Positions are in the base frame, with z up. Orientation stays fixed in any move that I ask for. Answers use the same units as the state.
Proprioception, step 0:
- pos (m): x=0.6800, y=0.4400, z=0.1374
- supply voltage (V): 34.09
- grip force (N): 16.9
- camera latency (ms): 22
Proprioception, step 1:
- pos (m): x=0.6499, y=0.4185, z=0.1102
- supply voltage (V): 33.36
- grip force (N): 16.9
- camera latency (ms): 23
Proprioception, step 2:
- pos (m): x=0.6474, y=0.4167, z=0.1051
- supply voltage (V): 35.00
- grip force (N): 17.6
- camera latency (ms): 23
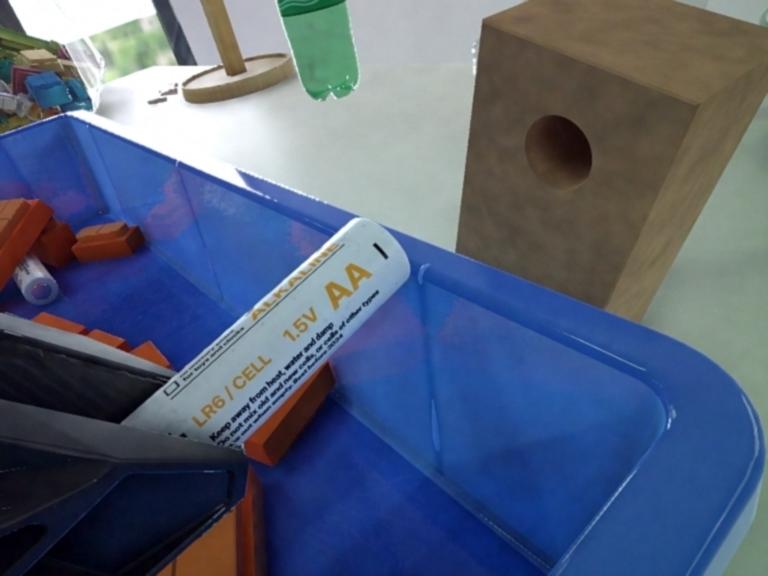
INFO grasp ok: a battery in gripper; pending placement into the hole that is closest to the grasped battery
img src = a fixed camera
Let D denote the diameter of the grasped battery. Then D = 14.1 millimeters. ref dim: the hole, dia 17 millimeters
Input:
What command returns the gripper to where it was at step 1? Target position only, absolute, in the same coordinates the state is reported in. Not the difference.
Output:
x=0.6499, y=0.4185, z=0.1102
